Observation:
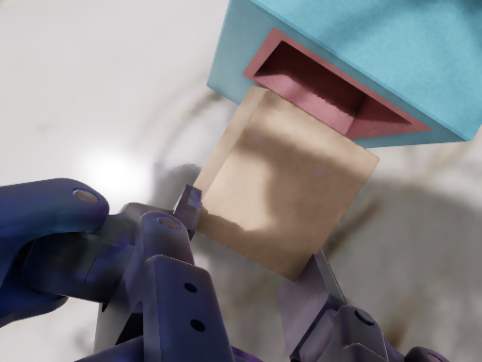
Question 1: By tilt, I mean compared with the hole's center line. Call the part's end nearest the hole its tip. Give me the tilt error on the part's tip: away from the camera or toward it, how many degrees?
Toward the camera, 12°

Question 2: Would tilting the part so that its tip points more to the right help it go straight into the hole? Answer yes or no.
no

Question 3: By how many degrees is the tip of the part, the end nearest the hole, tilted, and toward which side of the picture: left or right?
2° to the right

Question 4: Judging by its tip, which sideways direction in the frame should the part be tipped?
Left

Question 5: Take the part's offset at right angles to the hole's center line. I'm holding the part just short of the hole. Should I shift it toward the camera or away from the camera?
I should shift it toward the camera.

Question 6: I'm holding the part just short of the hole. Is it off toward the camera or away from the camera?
It's off away from the camera.

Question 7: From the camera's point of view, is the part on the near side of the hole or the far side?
The far side.
